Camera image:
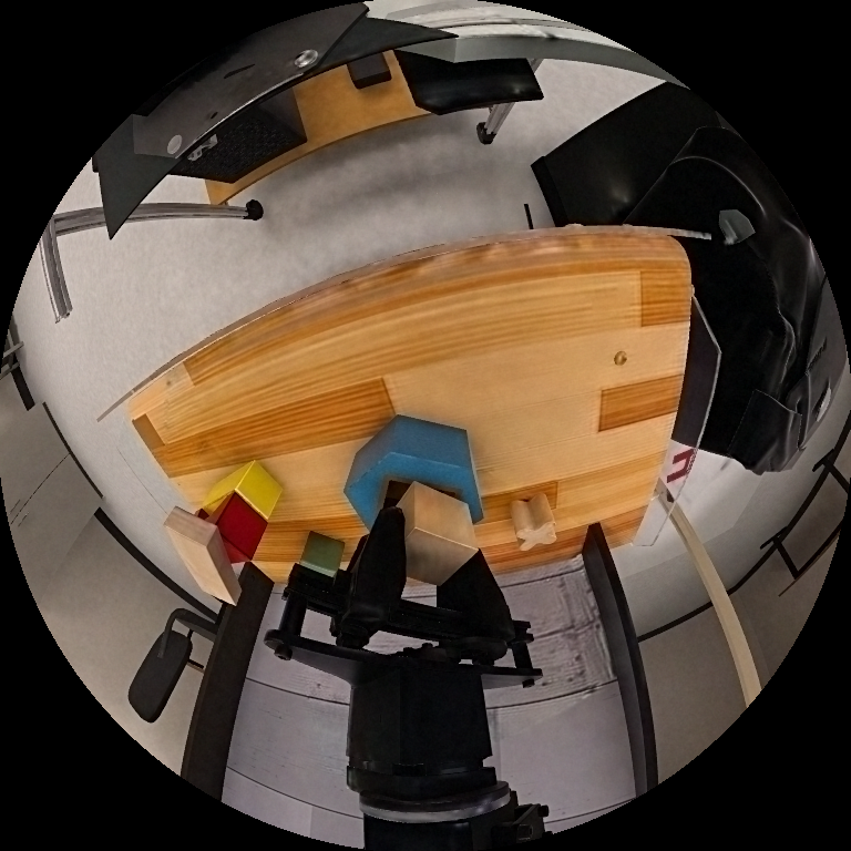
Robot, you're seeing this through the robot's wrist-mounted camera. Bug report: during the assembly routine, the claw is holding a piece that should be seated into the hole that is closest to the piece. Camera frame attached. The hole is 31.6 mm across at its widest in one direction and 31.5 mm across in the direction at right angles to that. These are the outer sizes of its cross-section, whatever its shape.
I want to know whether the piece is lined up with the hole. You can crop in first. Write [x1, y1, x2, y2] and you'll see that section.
[330, 440, 520, 630]
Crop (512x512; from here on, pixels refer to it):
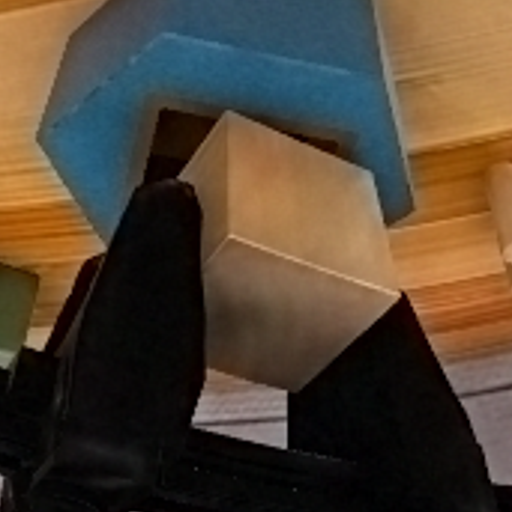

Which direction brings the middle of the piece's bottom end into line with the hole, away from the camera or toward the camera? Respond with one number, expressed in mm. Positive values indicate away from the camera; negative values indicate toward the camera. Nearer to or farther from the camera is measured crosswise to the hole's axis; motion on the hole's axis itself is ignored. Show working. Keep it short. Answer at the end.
Leading end at (257, 196), hole at (230, 183)
Gap along the axis ≈ 4.6 mm
Pushed straight in, it lands at (258, 177)
Its miss has a component of 7.1 px toward the camera
Scale that way ≈ 3.53 px/mm
Offset = 7.1 / 3.53 = 2.0 mm
Answer: 2.0

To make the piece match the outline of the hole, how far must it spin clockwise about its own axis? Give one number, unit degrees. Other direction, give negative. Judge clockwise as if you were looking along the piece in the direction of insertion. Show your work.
Across its leading end, its midline runs from (184, 166) to (326, 223)
Matched to the hole, that would run from (176, 182) to (336, 207)
So it's rolled about 17° clockwise
Answer: -17

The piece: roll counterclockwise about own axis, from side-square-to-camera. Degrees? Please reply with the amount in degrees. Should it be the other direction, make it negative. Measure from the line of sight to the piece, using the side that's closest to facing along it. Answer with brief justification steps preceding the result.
Across its leading end, its midline runs from (184, 166) to (326, 223)
Square to the camera, that would run from (175, 200) to (340, 190)
So it's rolled about 33° clockwise
Answer: -33

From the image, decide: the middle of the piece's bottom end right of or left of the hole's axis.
right

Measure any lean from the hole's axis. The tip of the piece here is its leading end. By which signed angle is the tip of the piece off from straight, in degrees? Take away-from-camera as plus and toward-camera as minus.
+8°
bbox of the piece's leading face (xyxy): [146, 106, 372, 270]
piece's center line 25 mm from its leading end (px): (264, 303)
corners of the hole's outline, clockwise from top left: (160, 107), (339, 142), (289, 245), (133, 217)
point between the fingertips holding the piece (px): (249, 261)
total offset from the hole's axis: 5.4 mm
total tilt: 8 deg
